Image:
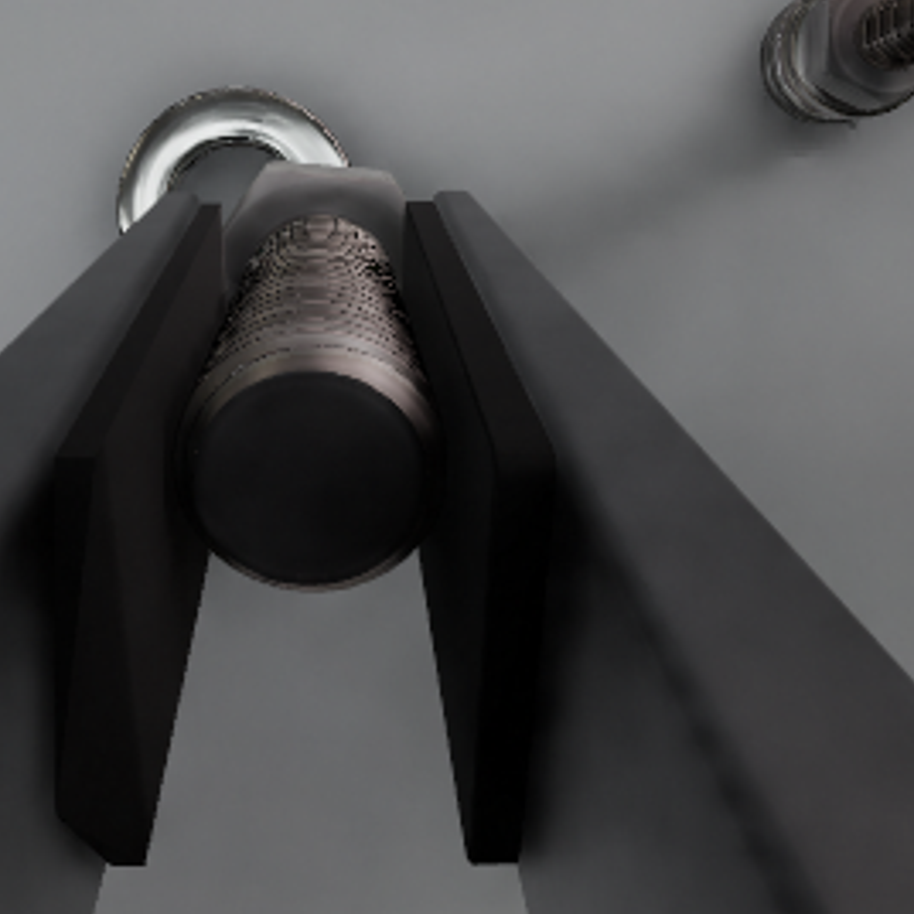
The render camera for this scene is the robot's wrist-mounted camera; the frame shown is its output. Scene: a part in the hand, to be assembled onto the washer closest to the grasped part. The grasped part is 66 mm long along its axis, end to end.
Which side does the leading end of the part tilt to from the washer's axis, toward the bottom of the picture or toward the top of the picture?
up
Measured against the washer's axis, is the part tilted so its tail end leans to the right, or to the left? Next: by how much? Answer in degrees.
4° right
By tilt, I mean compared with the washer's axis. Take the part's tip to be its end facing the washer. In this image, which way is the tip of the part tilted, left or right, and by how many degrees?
Left, 4 degrees
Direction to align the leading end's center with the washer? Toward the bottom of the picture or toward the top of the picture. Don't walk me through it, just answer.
up
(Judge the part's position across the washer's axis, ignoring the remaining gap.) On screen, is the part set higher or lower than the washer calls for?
lower
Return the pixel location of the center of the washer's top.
(235, 210)
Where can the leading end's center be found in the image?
(321, 268)
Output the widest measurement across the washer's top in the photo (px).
248
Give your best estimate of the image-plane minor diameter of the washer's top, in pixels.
242
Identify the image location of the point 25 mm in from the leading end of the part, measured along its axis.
(318, 315)
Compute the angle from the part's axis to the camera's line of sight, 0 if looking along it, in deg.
12
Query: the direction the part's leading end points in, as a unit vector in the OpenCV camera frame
[-0.02, -0.24, 0.97]
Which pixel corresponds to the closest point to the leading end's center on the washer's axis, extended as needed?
(231, 209)
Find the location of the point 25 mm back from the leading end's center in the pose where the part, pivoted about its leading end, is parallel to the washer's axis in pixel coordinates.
(302, 275)
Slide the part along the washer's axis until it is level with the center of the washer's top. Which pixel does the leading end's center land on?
(323, 267)
